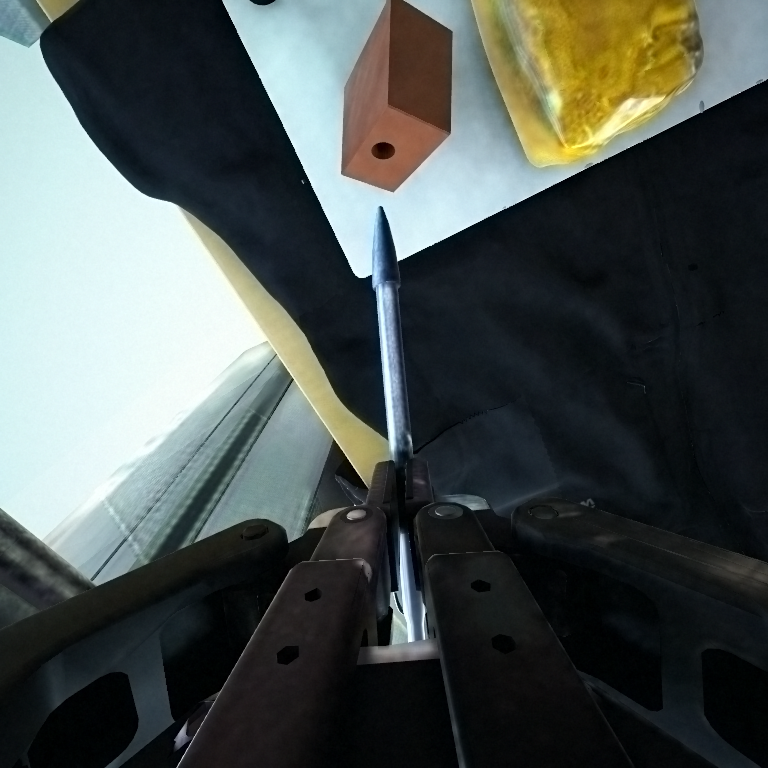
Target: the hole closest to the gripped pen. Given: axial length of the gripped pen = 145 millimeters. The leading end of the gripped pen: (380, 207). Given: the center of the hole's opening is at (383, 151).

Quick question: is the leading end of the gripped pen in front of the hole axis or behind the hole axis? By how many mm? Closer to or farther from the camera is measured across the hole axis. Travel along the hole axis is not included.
in front, 5.5 mm

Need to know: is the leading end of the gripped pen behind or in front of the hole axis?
in front

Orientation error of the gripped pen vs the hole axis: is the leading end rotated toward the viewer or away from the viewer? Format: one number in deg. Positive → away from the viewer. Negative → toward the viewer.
+4.3

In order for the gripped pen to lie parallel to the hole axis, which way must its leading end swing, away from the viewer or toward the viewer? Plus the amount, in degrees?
toward, 4.3 degrees

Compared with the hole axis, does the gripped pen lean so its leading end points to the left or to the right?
left

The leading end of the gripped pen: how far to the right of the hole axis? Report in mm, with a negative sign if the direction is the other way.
-0.5

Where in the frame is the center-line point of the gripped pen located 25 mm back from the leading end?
(385, 274)

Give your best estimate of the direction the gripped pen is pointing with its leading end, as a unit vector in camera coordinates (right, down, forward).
[-0.08, -0.99, 0.14]

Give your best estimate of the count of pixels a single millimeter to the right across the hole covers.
2.7

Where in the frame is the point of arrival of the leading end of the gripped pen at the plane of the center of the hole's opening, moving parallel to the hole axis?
(382, 140)
